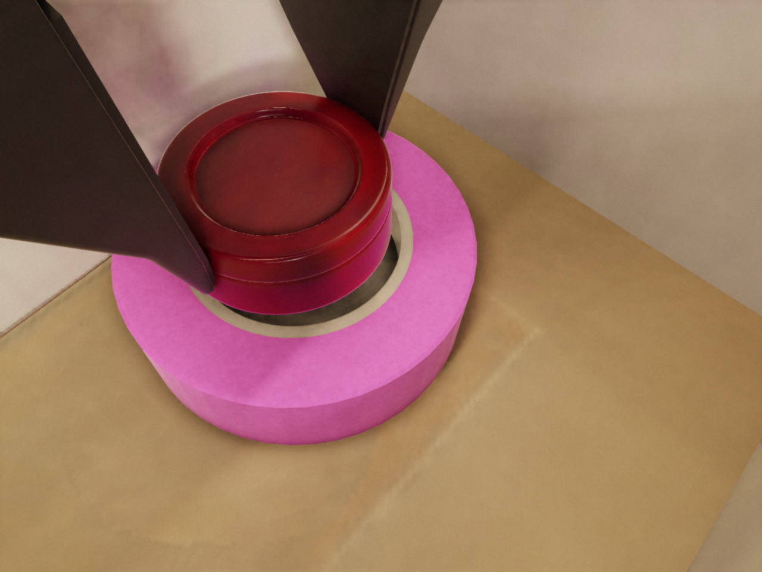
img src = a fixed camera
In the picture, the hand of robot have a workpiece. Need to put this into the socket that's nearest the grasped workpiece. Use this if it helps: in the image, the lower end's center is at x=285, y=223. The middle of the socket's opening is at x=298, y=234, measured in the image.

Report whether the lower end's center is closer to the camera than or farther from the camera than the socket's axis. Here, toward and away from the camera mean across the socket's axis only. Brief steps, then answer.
Lower end at x=285, y=223, socket at x=298, y=234
Gap along the axis ≈ 7.0 mm
Pushed straight in, it lands at x=288, y=243
Its miss has a component of 7.2 px closer to the camera
Scale that way ≈ 3.62 px/mm
Offset = 7.2 / 3.62 = 2.0 mm
Answer: Closer
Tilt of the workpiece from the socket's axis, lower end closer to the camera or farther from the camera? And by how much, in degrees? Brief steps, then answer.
Lower end at x=285, y=223
10 mm back along its center line: x=279, y=191
If it were straight, that would be at x=280, y=191
The difference has a component of 0.5 px farther from the camera
At about 3.87 px/mm, that's 0.5 / 3.87 = 0.1 mm
Its top leans asin(0.1 / 10) = 1° that way, so its lower end points closer to the camera
Answer: 1° closer
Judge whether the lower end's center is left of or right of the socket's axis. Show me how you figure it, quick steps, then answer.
Lower end at x=285, y=223, socket at x=298, y=234
Gap along the axis ≈ 7.0 mm
Pushed straight in, it lands at x=288, y=243
Its miss has a component of 10.6 px left
Scale that way ≈ 4.56 px/mm
Offset = 10.6 / 4.56 = 2.3 mm
Answer: Left
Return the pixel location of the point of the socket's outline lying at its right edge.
x=399, y=221
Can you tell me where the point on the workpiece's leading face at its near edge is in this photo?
x=297, y=314
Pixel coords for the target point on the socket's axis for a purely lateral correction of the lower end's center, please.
x=295, y=214
